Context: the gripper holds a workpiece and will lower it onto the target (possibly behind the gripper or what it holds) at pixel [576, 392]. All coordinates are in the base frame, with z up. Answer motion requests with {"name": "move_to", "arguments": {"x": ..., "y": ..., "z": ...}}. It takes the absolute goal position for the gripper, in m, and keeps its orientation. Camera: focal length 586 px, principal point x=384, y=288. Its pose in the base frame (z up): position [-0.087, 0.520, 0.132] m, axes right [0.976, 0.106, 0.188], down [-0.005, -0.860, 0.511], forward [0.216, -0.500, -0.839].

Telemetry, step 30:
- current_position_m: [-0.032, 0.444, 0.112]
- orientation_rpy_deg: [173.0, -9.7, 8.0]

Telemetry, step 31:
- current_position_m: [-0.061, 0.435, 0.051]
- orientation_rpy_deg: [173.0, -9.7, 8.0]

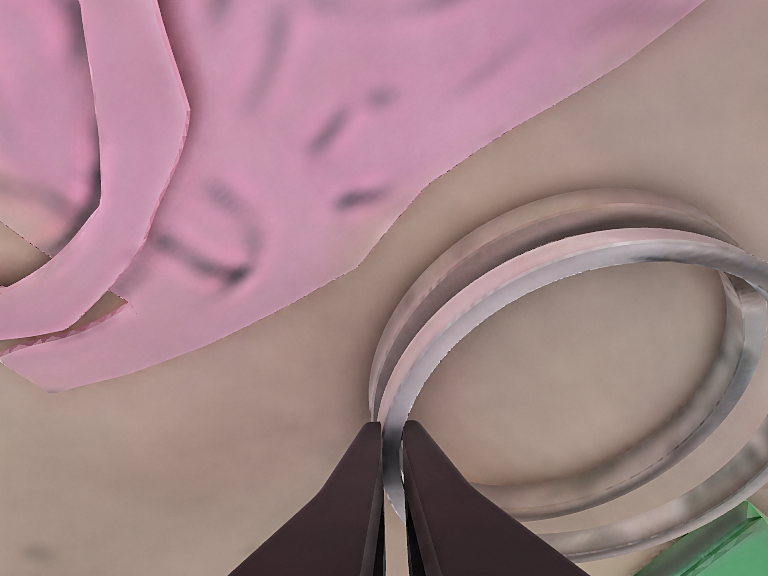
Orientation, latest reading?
[173.0, -9.7, 8.0]
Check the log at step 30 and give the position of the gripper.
[-0.032, 0.444, 0.112]
